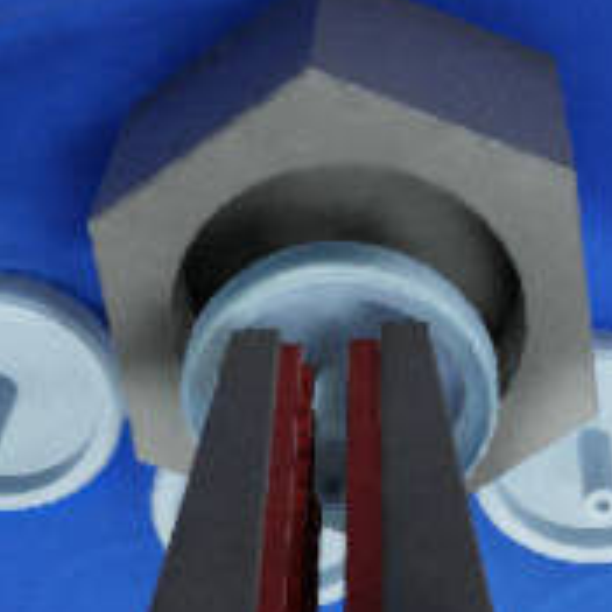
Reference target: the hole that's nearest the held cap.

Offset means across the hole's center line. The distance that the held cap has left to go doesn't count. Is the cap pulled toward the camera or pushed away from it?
pushed

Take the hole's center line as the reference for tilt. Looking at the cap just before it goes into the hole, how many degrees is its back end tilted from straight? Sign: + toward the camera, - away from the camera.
-3°

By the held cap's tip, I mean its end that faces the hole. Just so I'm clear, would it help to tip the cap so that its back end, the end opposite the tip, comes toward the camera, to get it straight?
Yes

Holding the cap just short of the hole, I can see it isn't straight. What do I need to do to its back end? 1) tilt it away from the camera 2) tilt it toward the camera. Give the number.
2
